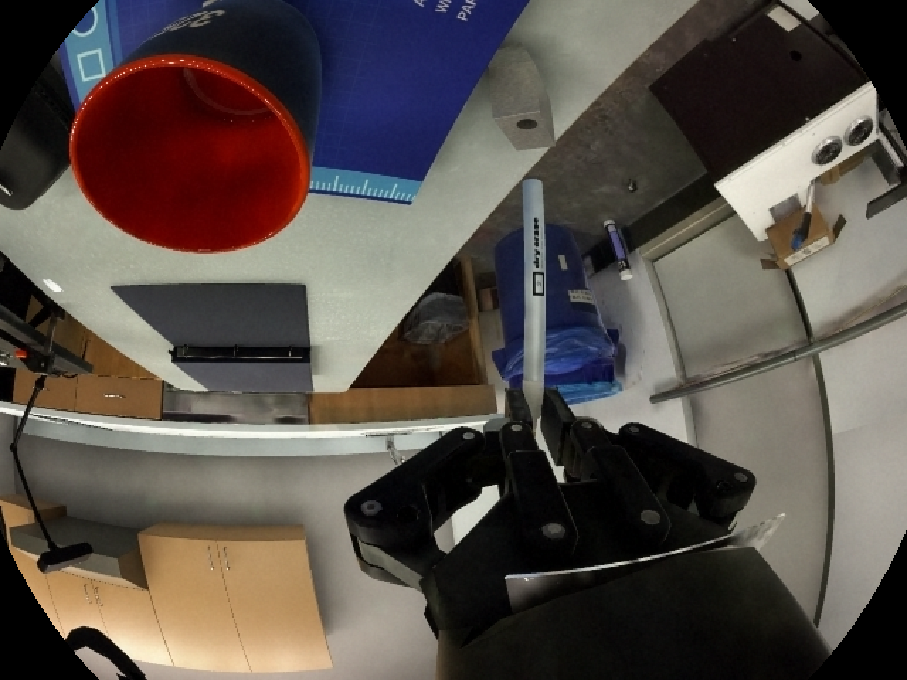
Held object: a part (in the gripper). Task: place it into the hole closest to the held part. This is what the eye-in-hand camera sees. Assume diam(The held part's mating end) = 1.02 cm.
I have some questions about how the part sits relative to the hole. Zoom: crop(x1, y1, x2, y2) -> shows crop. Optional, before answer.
crop(430, 100, 600, 270)
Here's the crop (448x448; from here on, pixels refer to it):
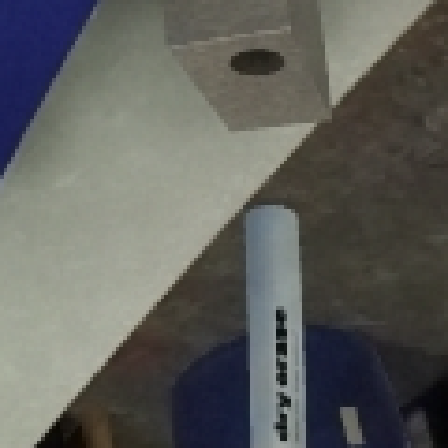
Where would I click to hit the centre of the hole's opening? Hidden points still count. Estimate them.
(257, 62)
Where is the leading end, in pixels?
(270, 214)
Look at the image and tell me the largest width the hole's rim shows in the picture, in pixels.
55 px
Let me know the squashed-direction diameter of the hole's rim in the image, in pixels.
25 px
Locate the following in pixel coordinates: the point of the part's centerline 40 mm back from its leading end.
(277, 412)
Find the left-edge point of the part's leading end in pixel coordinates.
(244, 215)
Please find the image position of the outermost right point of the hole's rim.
(285, 61)
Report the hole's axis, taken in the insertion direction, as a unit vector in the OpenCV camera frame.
[-0.02, -0.99, -0.12]
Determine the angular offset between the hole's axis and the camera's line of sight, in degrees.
61°
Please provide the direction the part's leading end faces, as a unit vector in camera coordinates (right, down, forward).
[0.01, -1.00, -0.05]
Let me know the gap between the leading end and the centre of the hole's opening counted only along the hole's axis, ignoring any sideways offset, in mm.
33.7 mm
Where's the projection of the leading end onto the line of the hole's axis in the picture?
(269, 211)
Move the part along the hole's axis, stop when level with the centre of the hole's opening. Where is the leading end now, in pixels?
(259, 66)
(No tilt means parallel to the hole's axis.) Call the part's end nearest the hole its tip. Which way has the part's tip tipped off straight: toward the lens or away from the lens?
Away from the lens, by 5°.
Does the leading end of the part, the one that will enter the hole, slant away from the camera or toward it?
away
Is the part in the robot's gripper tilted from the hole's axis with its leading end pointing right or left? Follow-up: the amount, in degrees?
0°
